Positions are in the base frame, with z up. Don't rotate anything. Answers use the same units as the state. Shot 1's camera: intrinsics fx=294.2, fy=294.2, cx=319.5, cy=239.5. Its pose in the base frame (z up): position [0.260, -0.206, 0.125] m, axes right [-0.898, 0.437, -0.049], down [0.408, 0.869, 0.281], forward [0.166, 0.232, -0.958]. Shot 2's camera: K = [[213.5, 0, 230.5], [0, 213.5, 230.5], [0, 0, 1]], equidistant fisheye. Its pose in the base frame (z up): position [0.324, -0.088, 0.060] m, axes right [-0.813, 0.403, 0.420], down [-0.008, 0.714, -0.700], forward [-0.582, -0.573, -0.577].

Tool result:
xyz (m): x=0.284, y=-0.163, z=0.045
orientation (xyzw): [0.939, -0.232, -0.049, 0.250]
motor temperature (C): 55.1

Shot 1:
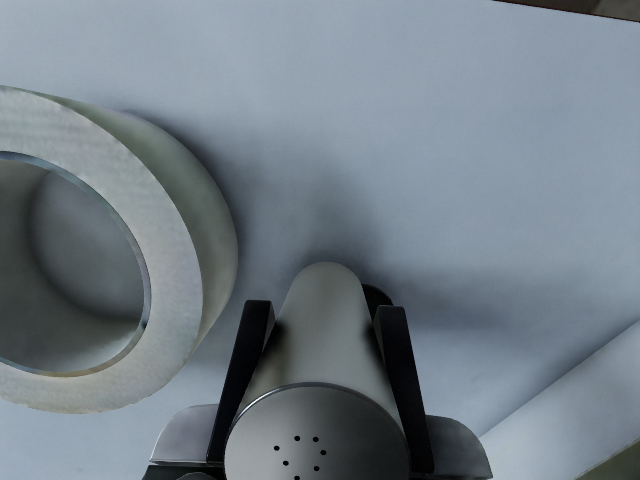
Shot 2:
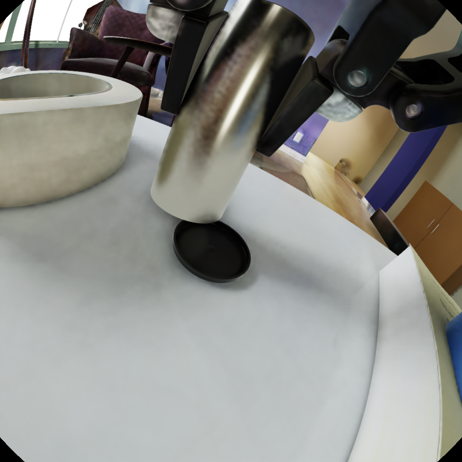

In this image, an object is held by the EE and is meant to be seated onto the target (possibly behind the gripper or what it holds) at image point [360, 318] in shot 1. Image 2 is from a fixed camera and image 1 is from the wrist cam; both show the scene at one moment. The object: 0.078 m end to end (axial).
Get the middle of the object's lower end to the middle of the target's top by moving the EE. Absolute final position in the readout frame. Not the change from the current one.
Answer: x=0.276, y=-0.144, z=0.039

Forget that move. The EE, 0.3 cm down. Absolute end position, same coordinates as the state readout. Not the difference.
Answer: x=0.284, y=-0.163, z=0.042
